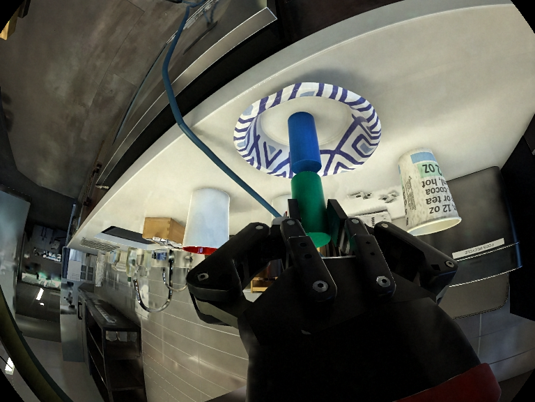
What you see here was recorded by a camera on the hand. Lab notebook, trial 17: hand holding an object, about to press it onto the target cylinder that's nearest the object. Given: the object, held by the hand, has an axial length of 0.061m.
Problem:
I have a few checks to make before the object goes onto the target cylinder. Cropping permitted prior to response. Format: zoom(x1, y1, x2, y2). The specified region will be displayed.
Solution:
zoom(230, 120, 370, 260)
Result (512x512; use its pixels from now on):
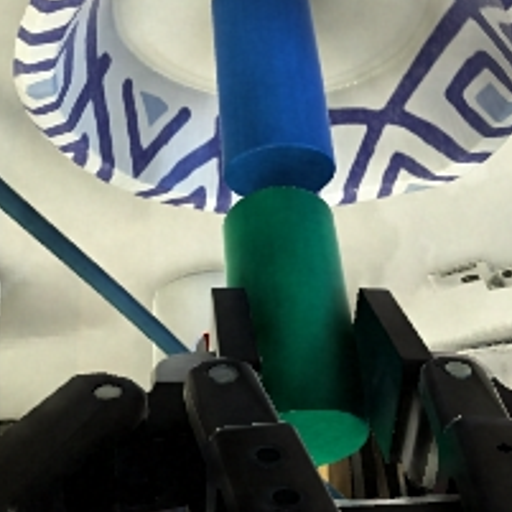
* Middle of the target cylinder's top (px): [279, 176]
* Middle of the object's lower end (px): [278, 224]
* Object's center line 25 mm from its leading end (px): [288, 304]
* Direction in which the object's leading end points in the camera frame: [0.02, -0.80, 0.60]
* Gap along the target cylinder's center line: 12.5 mm
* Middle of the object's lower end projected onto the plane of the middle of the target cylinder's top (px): [274, 180]
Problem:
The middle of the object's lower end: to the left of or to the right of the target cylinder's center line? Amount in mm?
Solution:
1.6 mm left
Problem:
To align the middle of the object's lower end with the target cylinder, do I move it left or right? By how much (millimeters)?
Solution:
1.6 mm right
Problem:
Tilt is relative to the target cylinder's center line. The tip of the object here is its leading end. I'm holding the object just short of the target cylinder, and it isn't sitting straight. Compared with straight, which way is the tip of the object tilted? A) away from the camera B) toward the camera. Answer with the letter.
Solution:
A
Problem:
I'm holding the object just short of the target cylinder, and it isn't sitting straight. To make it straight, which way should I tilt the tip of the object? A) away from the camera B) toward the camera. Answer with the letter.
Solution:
B
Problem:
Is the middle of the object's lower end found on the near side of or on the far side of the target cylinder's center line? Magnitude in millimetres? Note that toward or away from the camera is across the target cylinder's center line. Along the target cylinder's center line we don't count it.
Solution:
1.8 mm to the far side
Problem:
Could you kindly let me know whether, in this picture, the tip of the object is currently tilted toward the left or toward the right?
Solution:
The tip is tilted toward the left.
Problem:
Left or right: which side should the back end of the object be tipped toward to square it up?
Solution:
Left
